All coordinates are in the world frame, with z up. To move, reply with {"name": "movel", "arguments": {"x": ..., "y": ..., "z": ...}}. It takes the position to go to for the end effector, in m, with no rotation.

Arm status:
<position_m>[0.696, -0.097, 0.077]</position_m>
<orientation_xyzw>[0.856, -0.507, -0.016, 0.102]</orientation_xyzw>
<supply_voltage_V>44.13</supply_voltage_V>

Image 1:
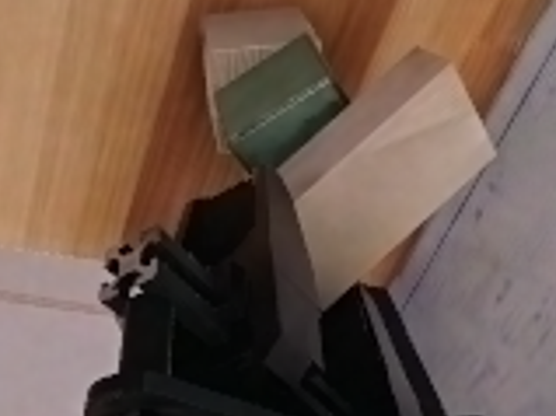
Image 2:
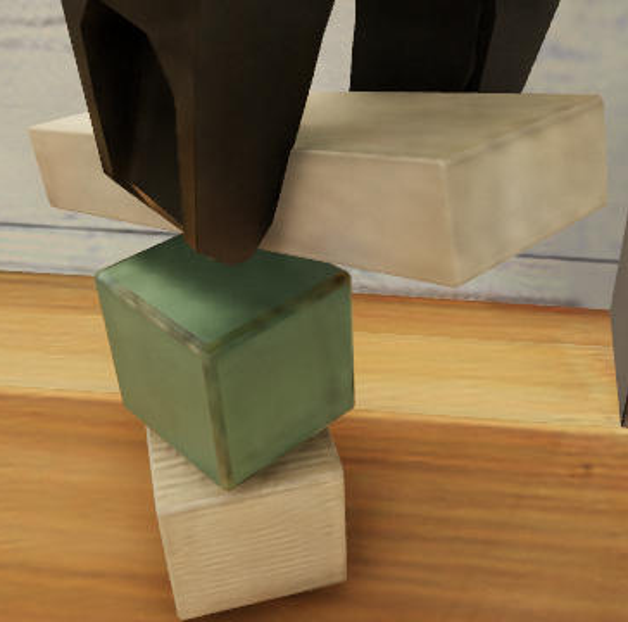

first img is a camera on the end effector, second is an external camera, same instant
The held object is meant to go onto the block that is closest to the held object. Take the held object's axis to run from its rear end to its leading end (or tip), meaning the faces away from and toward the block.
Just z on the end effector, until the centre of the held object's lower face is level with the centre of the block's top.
{"name": "movel", "arguments": {"x": 0.696, "y": -0.097, "z": 0.064}}
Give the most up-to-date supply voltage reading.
44.13 V
